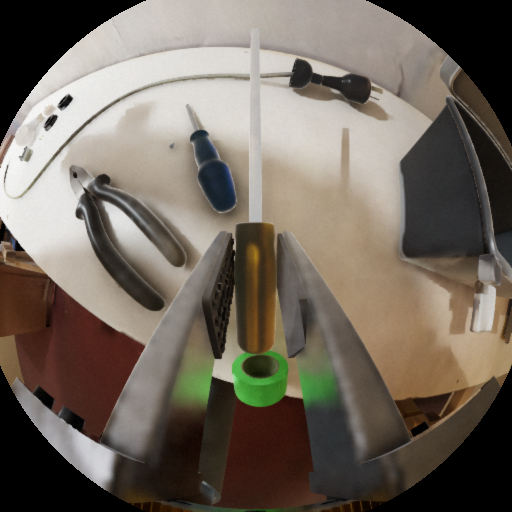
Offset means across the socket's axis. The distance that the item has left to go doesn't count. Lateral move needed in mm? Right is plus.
2 mm
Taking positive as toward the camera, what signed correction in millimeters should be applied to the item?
-3 mm
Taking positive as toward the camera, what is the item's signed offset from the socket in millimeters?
+3 mm
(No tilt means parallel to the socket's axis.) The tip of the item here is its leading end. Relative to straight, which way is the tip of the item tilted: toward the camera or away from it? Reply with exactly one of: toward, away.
toward
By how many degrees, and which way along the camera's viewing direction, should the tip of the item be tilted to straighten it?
2° away from the camera
